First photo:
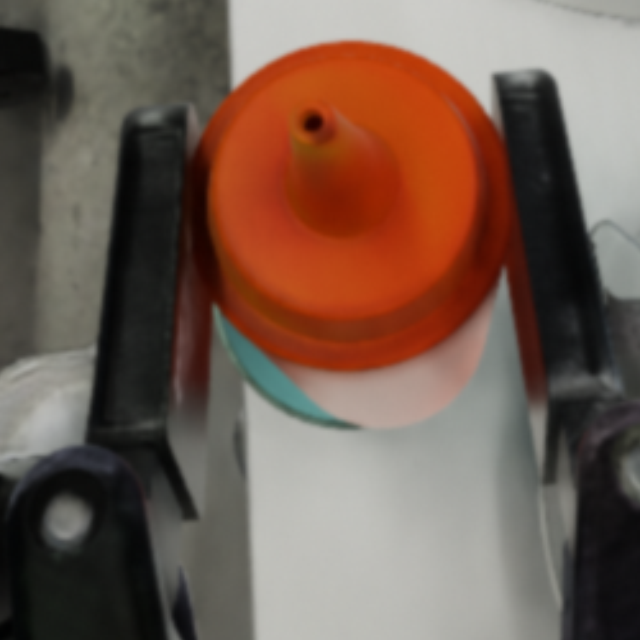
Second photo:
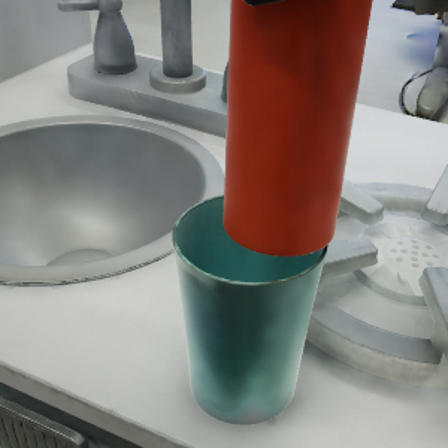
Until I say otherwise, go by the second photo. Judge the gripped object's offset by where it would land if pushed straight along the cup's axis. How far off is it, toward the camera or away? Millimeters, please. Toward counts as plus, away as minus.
-2 mm
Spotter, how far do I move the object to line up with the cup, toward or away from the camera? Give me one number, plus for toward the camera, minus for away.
+2 mm
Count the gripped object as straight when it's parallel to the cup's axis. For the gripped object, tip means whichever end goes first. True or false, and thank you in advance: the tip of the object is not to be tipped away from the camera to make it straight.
False
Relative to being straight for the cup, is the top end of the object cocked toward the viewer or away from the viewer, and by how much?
Away from the viewer, 4°
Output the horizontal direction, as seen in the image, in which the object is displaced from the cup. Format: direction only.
right
